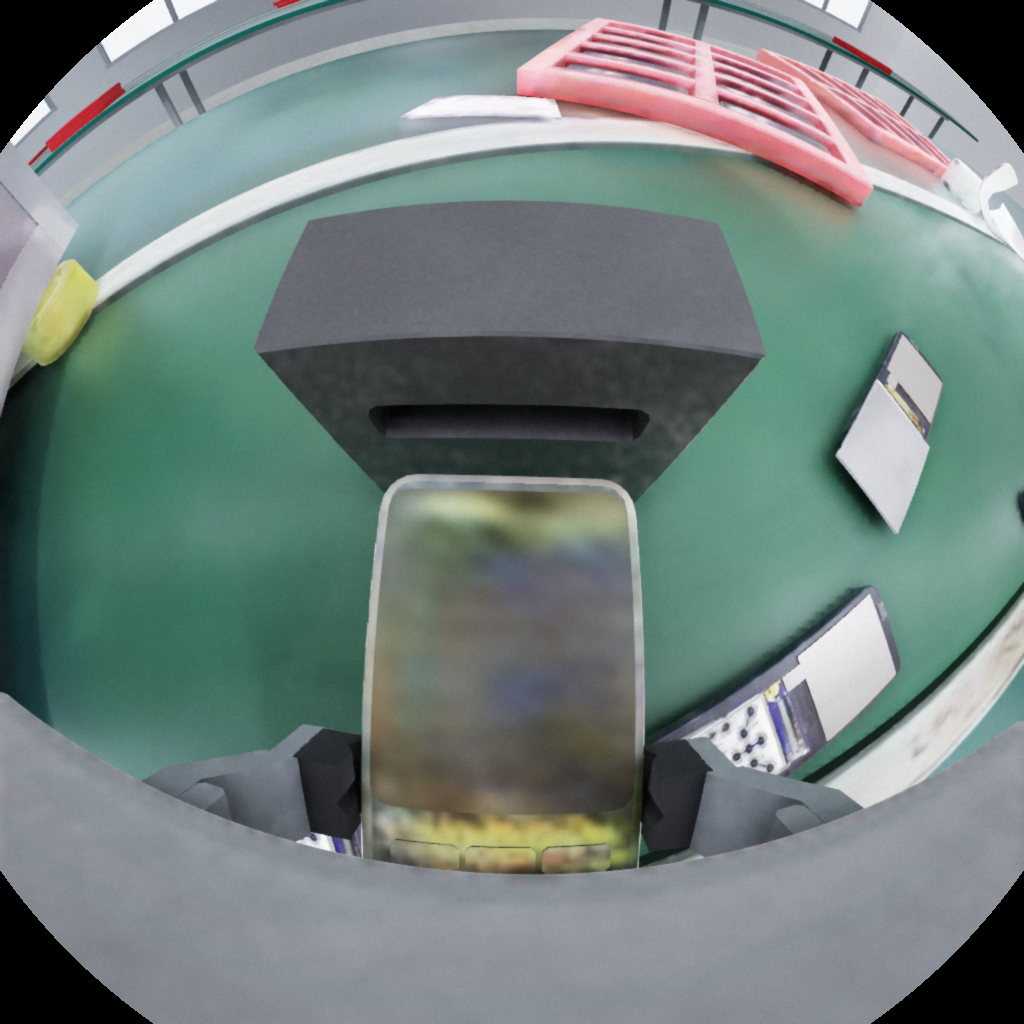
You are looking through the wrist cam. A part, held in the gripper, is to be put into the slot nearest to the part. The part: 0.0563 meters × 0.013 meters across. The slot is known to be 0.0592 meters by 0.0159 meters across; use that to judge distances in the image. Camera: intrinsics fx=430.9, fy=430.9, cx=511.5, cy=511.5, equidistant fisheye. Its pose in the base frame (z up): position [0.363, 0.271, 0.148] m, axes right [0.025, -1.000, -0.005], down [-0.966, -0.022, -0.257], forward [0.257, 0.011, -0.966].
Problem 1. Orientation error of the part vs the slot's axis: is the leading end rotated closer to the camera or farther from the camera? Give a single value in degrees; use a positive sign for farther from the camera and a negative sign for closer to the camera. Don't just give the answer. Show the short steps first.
If it were straight, the part would be seen about 71° from end-on
It's seen about 65° from end-on
Its back end leans 71 - 65 = 6° closer to the camera, so its leading end points farther from the camera
Answer: 6
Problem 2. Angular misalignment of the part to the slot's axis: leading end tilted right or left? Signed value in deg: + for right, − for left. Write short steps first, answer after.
Leading end at (508, 482)
50 mm back along its center line: (503, 711)
If it were straight, that would be at (502, 708)
The difference has a component of 0.6 px right
At about 4.85 px/mm, that's 0.6 / 4.85 = 0.1 mm
Its back end leans asin(0.1 / 50) = 0° that way
Answer: 0
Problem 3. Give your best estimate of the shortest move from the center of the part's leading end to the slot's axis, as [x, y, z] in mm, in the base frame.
[0.0, 0.3, 11.4]
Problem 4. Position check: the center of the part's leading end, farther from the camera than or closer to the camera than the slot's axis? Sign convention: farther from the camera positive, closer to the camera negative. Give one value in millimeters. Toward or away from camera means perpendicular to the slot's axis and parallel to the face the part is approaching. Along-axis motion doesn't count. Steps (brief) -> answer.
Leading end at (508, 482), slot at (508, 422)
Gap along the axis ≈ 9.5 mm
Pushed straight in, it lands at (509, 444)
Its miss has a component of 21.6 px farther from the camera
Scale that way ≈ 1.9 px/mm
Offset = 21.6 / 1.9 = 11.4 mm
Answer: 11.4
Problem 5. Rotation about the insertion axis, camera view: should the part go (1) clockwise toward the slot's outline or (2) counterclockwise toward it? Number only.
2
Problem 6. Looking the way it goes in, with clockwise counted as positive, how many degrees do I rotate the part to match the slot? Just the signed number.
-2
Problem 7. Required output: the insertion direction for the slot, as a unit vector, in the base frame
[1.00, 0.00, 0.00]
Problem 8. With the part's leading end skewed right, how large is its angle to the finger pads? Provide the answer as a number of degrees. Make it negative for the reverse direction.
0
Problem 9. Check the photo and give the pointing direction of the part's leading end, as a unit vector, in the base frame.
[0.99, 0.01, -0.11]
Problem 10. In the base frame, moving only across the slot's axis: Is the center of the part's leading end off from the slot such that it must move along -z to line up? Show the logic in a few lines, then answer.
Move right ≈ -0.5 mm, along [0.00, -1.00, -0.02]
Move farther from the camera ≈ -11.4 mm, along [0.00, 0.02, -1.00]
z: -0.5 × -0.02 + -11.4 × -1.0 = 11.4 mm
Answer: no
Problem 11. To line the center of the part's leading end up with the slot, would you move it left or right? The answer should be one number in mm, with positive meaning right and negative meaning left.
-0.5
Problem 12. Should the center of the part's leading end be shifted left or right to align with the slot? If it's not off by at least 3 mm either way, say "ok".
ok
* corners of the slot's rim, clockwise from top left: (361, 406), (655, 410), (635, 442), (383, 438)
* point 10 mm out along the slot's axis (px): (506, 466)
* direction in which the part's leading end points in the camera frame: [0.02, -0.93, 0.36]
